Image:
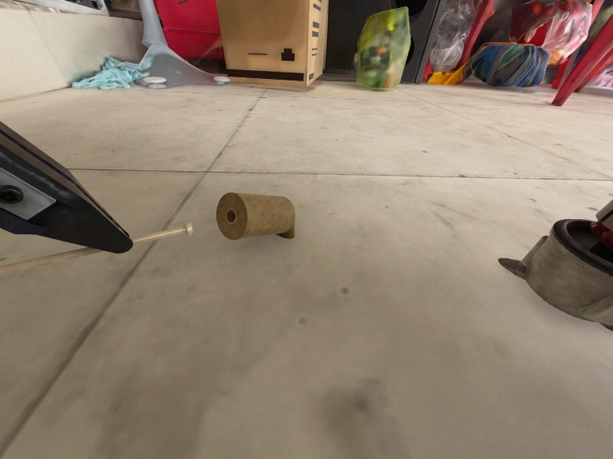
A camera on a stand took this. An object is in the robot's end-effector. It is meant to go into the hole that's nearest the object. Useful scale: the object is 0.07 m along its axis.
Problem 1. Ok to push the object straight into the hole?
Not yet. Swing the object's tail end 9 degrees toward the top of the picture and 13 degrees toward the viewer, pivoting on its leading end. Move the object 5.7 mm toward the top of the picture and 6.4 mm toward the viewer. Then guide it straight in.
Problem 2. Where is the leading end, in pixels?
(191, 227)
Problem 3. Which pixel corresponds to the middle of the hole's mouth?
(230, 216)
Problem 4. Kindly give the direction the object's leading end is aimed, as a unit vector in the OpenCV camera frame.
[0.69, -0.24, 0.68]
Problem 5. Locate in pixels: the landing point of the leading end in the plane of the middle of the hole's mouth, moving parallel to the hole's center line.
(225, 225)
